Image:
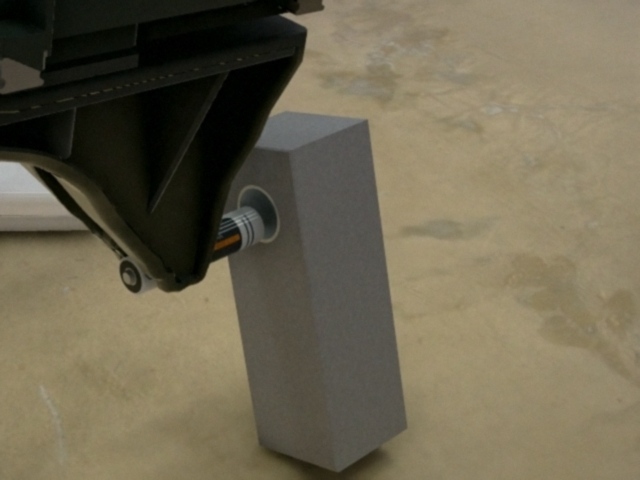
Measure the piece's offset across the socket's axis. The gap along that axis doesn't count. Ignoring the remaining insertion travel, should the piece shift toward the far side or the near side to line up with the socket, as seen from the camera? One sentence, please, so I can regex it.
It should shift toward the near side.
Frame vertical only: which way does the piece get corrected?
Toward the top
